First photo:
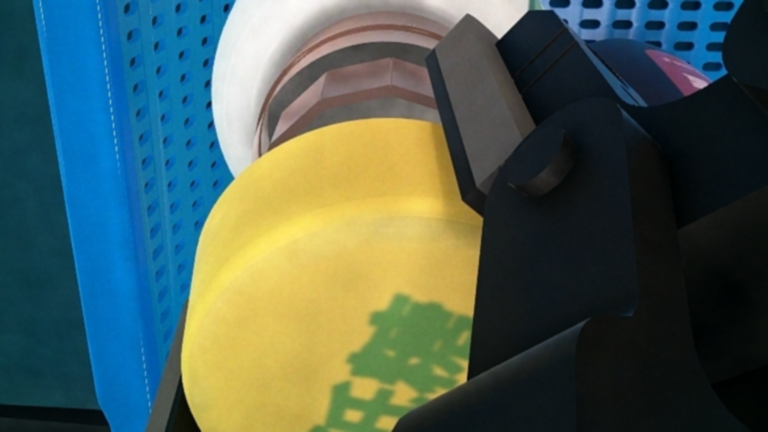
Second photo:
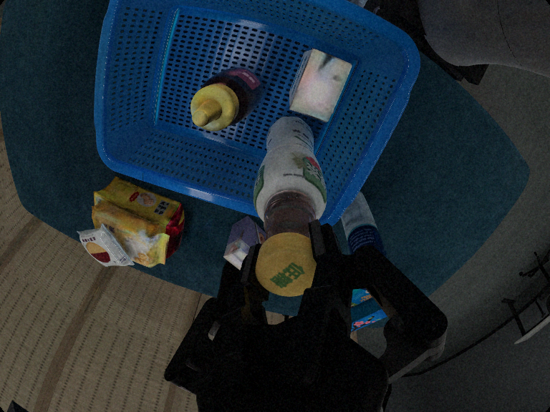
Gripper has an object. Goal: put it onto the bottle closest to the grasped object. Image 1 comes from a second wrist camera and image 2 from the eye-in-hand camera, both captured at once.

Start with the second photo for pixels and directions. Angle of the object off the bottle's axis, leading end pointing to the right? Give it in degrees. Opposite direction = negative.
2

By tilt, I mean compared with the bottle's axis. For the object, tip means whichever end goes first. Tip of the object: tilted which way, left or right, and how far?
2° to the right

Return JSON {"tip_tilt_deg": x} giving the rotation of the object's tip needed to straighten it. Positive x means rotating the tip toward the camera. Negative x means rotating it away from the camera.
{"tip_tilt_deg": 10}

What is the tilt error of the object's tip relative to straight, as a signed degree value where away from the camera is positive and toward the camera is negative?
+10°

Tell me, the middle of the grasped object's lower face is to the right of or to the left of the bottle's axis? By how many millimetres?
0.2 mm right

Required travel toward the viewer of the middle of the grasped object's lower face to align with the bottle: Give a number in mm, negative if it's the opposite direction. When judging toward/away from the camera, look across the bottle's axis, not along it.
0.6
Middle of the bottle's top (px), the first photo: [384, 213]
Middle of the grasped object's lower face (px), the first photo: [379, 278]
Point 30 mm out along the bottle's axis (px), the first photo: [380, 339]
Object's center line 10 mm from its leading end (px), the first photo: [386, 338]
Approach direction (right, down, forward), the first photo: [0.01, -0.42, 0.91]
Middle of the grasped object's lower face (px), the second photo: [289, 258]
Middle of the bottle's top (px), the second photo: [289, 238]
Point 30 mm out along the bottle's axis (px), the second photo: [289, 271]
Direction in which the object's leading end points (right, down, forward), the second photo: [0.10, -0.43, 0.90]
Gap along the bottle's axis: 18.4 mm
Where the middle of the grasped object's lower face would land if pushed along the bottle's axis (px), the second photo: [289, 238]
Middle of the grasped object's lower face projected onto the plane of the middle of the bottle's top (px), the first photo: [381, 210]

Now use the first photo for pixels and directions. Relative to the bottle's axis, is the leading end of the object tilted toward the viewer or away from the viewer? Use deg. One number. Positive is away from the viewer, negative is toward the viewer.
-9
